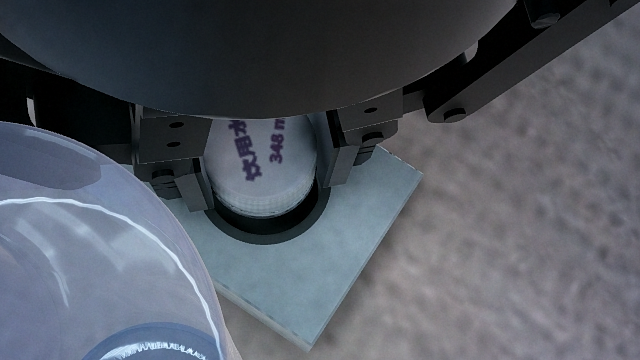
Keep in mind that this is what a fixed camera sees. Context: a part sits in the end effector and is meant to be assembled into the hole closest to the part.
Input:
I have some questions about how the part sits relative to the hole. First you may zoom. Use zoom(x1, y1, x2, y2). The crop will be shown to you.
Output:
zoom(170, 80, 380, 290)
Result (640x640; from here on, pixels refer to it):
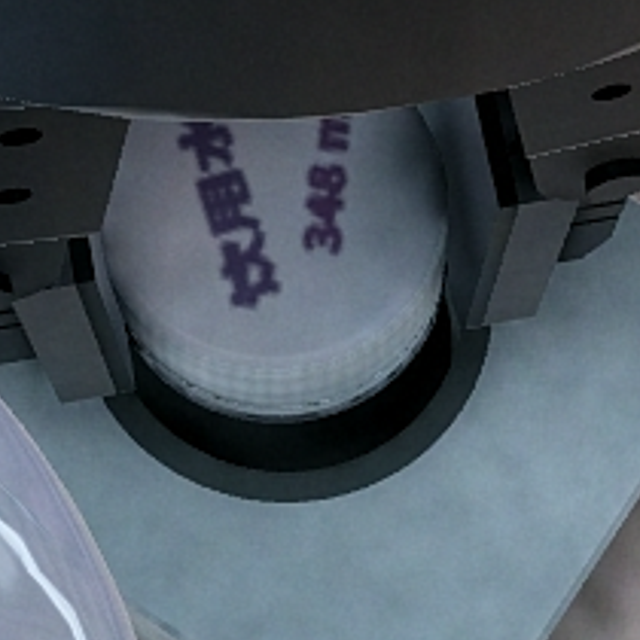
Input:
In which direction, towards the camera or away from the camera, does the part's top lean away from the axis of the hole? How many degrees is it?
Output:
towards, 5°
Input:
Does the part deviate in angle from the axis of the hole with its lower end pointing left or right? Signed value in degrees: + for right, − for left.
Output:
0
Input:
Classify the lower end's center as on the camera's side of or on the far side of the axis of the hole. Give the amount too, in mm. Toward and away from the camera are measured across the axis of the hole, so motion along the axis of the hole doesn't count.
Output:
far side, 2.9 mm
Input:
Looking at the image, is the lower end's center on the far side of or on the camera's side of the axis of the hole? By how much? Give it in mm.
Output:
far side, 2.9 mm
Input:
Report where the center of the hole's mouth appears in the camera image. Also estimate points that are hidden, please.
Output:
[286, 300]
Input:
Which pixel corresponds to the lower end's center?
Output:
[278, 257]
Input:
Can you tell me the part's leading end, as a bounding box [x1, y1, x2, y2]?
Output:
[108, 96, 446, 423]
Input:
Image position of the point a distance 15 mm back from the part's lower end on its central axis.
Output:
[278, 213]
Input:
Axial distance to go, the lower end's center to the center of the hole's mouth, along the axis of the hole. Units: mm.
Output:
3.9 mm
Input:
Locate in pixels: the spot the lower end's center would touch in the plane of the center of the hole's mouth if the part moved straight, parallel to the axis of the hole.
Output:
[278, 271]
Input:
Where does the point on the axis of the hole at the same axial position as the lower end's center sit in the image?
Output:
[286, 286]
